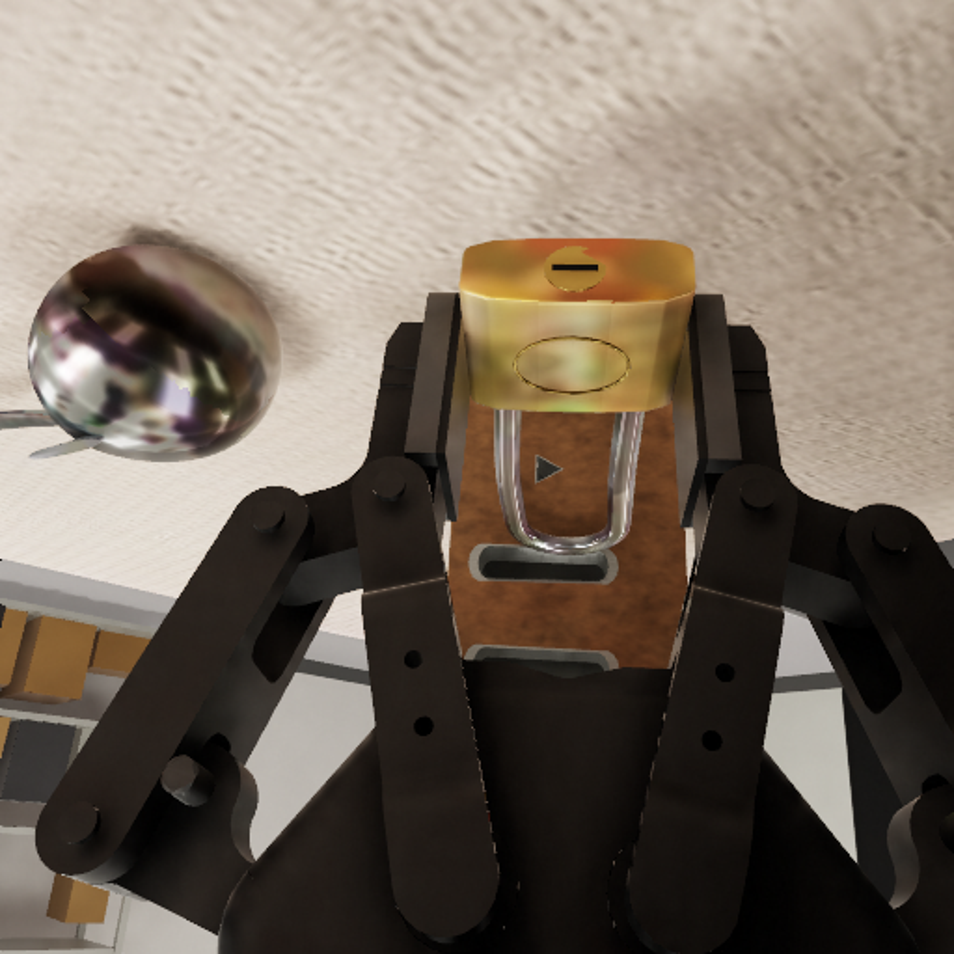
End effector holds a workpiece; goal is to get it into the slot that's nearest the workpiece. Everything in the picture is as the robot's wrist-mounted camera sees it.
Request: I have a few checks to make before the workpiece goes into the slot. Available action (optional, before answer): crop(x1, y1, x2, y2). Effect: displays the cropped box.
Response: crop(370, 340, 750, 720)
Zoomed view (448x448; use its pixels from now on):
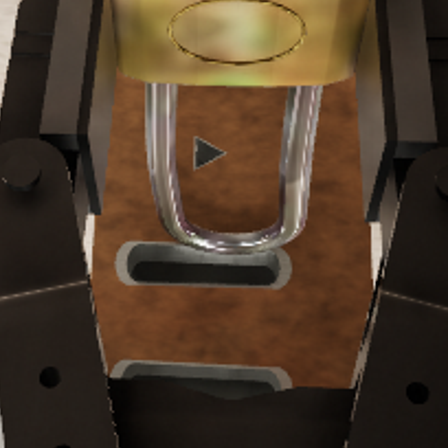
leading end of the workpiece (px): [231, 250]
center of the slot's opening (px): [202, 264]
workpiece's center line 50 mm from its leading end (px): [236, 120]
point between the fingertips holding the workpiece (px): [236, 10]
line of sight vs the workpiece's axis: 28°
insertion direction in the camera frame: [0.08, 0.38, 0.92]
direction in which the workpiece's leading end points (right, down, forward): [0.07, 0.54, 0.84]
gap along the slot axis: 12.3 mm
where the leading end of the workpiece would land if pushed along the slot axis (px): [230, 266]
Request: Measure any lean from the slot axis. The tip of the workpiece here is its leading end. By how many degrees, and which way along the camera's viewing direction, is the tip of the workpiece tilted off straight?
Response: 10° toward the camera
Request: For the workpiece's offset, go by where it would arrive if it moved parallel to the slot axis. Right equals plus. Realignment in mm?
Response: -6.4 mm
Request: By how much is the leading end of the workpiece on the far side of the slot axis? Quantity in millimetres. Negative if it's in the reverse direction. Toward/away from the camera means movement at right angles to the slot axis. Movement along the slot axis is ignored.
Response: -0.3
